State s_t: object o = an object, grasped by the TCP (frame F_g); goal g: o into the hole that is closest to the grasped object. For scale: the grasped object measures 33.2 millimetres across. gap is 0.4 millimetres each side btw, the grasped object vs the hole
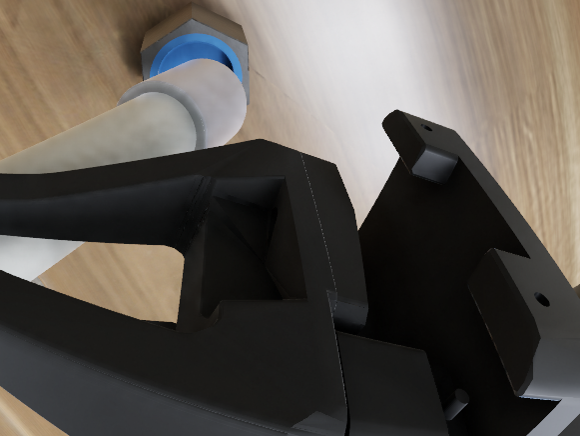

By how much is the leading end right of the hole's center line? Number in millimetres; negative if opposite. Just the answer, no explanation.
3.7

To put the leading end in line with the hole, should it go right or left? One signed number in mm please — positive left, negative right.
3.7

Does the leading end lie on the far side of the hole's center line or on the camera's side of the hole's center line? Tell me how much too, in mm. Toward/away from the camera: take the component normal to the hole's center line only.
4.0 mm to the camera's side

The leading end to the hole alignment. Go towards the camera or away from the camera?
Away

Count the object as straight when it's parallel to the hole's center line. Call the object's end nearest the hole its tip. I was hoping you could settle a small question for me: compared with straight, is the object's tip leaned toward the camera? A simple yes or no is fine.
No

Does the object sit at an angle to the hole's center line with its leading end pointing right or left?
Right

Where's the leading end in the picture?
(205, 101)

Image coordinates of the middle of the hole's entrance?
(195, 78)

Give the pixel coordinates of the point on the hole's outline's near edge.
(194, 41)

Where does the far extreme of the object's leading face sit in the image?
(204, 143)

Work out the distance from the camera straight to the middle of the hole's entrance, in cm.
24.8 cm

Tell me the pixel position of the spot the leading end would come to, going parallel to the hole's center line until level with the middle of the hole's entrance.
(204, 69)

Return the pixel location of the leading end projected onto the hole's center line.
(196, 112)
